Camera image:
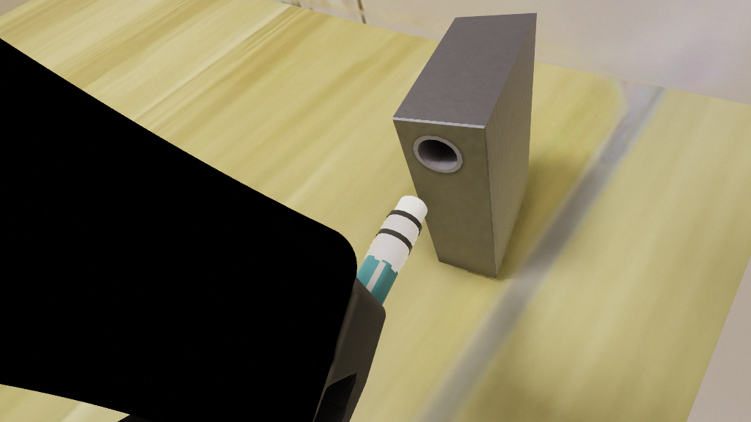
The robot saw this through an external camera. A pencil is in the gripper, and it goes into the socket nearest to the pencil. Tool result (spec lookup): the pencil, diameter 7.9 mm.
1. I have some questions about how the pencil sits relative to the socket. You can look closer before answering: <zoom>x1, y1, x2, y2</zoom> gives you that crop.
<zoom>330, 110, 510, 290</zoom>
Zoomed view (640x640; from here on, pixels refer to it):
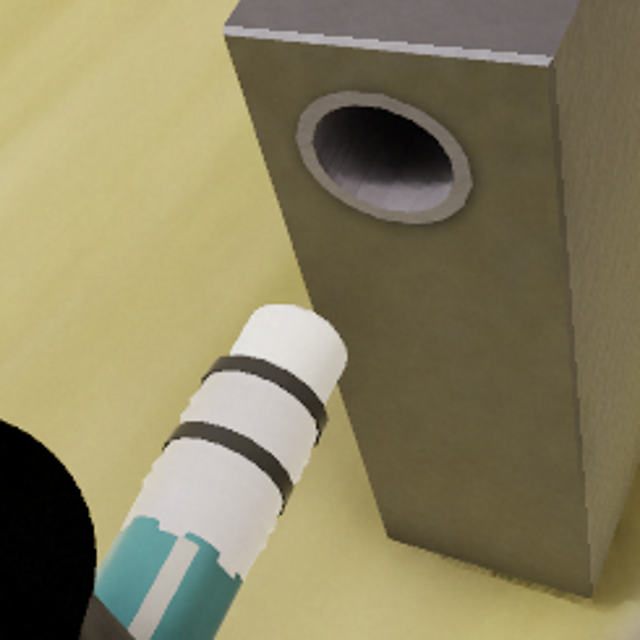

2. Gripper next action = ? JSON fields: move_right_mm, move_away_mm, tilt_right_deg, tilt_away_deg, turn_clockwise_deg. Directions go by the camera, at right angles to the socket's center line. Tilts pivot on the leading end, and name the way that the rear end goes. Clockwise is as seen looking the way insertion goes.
{"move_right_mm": -0.5, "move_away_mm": 0.0, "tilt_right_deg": 1, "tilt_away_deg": 3, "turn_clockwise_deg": 0}
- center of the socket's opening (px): [381, 160]
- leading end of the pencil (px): [301, 333]
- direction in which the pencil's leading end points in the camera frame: [0.45, -0.75, 0.48]
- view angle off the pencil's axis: 57°
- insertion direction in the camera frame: [0.44, -0.79, 0.43]
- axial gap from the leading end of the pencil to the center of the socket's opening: 15 mm
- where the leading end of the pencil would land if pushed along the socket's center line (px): [388, 163]
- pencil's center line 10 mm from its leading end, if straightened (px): [235, 464]
